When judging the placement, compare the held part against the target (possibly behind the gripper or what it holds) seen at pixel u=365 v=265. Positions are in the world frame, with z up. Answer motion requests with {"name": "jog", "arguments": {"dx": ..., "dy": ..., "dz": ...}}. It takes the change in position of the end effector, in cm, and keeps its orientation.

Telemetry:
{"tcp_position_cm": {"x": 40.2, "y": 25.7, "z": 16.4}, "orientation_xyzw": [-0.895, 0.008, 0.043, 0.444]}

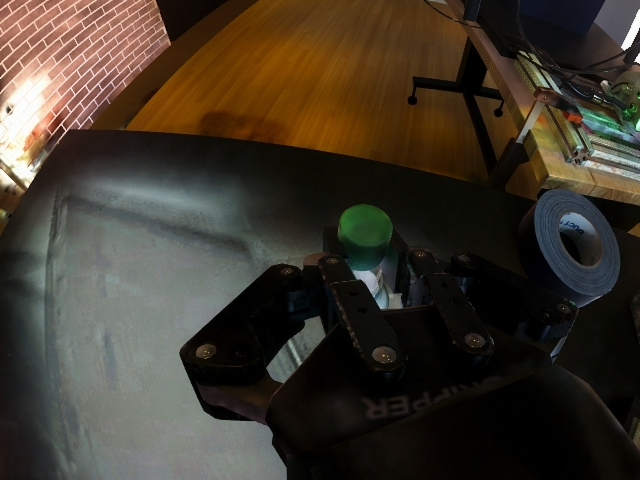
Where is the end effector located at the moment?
{"x": 40.2, "y": 25.7, "z": 16.4}
